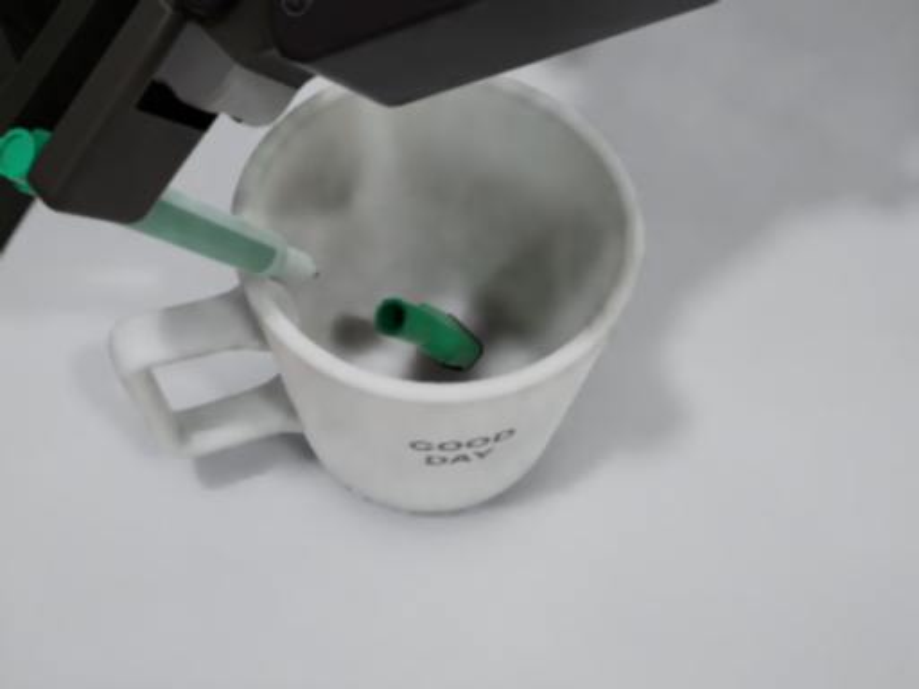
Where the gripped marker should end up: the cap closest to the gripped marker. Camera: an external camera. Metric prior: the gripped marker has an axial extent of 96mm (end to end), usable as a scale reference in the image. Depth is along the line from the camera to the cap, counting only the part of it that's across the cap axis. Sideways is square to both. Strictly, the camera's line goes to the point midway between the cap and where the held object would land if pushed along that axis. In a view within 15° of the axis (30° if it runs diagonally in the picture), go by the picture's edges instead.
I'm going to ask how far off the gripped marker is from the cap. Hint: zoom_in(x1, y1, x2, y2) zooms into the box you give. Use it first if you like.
zoom_in(240, 180, 460, 400)
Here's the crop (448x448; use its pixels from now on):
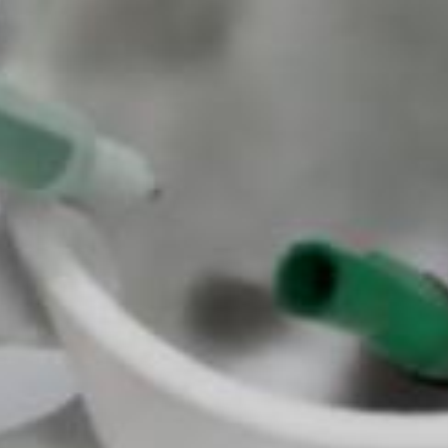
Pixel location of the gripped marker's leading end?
(155, 192)
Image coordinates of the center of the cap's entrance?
(309, 278)
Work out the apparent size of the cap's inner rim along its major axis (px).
56
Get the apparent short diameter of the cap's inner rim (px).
51
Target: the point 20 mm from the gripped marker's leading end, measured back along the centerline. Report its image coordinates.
(63, 156)
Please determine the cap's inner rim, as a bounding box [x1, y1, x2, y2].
[283, 251, 335, 306]
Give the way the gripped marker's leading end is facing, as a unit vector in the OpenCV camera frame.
[0.37, 0.13, 0.92]
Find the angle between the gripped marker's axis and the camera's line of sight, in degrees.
31
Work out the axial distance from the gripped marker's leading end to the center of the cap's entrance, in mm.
34.3
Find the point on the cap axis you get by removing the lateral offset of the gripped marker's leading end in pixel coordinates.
(184, 230)
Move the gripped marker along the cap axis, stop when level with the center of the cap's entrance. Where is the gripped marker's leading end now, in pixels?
(282, 245)
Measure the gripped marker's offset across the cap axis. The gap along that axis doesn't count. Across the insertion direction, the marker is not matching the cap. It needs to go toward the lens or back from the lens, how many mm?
Toward the lens, 5.3 mm.
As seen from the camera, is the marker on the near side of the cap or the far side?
far
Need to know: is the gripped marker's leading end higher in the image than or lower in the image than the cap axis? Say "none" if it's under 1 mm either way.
higher
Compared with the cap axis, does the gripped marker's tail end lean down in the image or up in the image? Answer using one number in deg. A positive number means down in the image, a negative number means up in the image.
0
